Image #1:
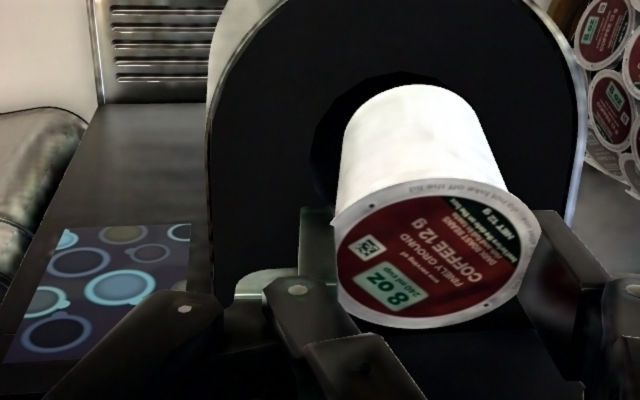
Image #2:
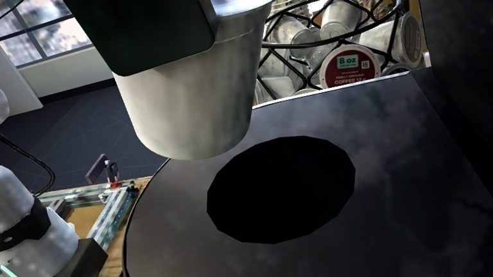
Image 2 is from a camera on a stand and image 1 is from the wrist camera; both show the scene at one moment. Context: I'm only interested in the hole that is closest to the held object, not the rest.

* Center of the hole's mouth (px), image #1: [395, 156]
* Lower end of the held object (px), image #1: [410, 136]
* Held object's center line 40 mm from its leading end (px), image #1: [425, 245]
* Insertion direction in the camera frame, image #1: [-0.12, -0.42, 0.90]
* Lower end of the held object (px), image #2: [193, 123]
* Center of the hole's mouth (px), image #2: [276, 181]
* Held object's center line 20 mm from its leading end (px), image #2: [188, 69]
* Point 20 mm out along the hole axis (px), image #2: [262, 138]
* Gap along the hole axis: 33 mm
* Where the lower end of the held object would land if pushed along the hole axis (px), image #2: [226, 197]
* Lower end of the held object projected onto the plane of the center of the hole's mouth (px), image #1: [384, 99]
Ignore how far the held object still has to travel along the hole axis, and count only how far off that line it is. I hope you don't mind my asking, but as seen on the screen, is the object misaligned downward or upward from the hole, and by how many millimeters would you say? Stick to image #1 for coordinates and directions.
Upward, 19 mm
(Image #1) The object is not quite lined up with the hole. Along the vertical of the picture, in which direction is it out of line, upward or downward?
Upward
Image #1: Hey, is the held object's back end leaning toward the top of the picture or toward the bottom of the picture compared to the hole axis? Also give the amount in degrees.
Down, 19 deg
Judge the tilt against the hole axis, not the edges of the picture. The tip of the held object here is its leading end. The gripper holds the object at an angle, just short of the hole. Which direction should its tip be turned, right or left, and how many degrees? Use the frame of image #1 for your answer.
Left, 7 degrees
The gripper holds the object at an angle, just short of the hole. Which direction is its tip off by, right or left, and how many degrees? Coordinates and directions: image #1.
Right, 7 degrees
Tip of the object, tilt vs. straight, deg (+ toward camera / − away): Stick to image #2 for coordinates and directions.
-13°
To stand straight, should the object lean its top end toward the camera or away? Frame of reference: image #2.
away
